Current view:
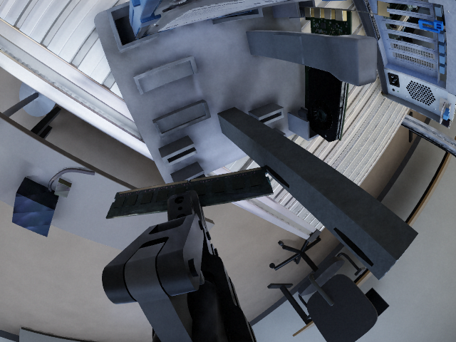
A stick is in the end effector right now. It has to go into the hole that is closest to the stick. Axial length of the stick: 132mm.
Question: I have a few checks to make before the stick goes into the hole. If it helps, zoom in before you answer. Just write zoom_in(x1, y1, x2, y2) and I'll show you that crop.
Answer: zoom_in(100, 100, 330, 330)
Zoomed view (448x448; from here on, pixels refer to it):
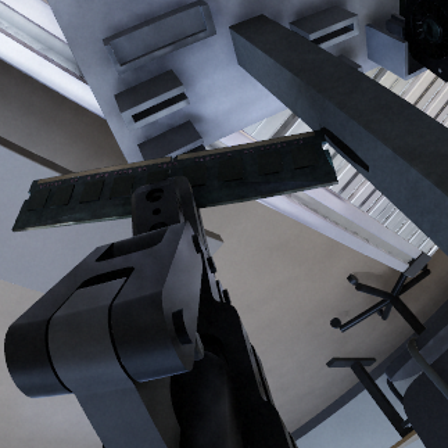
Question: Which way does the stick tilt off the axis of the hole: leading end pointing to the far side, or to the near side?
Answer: Near side
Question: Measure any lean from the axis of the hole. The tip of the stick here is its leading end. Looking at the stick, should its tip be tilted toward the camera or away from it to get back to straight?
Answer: away
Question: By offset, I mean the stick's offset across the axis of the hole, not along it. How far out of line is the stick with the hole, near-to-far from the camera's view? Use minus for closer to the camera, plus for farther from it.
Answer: -4.0 mm
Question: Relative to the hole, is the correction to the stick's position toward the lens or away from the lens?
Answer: Away from the lens
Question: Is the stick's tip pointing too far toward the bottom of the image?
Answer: Yes
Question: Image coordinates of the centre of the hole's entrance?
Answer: [342, 146]
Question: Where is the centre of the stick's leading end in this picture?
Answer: [330, 154]
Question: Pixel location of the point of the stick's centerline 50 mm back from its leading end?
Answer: [199, 177]
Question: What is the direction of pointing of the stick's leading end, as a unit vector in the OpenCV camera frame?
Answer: [0.98, -0.18, -0.08]
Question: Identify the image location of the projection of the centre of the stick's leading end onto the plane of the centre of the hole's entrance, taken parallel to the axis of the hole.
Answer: [347, 146]
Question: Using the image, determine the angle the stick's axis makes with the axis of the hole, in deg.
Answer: 23°
